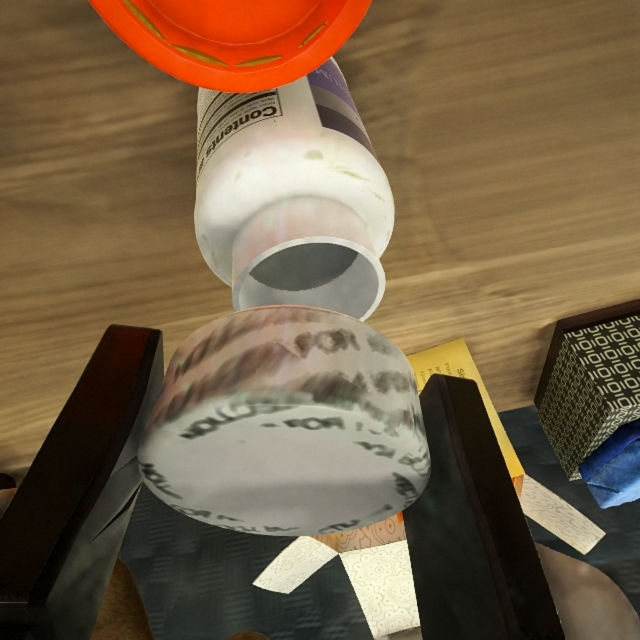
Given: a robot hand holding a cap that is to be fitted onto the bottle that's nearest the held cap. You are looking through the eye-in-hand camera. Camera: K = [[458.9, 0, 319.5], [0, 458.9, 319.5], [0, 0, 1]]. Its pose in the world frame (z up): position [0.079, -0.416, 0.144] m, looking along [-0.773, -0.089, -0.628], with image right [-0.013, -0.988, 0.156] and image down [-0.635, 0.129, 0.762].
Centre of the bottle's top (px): (310, 297)

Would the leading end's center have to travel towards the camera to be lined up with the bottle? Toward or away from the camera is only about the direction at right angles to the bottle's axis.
No

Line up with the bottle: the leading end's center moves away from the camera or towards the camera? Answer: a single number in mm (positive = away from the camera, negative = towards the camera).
+4.7
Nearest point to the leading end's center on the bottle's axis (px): (328, 394)
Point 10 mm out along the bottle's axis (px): (317, 336)

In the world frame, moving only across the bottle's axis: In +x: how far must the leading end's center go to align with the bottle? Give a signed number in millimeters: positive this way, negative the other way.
-4.3
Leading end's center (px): (293, 385)

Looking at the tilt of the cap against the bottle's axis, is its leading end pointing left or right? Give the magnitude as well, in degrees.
Right, 9°

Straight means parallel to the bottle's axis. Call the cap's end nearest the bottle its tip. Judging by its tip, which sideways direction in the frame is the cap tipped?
Right

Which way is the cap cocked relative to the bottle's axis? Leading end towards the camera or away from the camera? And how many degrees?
Away, 6°

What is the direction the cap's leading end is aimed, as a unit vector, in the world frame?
[-0.10, -0.17, -0.98]
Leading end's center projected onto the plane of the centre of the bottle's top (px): (279, 286)
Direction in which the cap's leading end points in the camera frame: [0.02, -0.71, 0.71]

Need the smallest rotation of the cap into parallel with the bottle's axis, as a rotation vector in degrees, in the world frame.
[10, -6, 0]
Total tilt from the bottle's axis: 11°
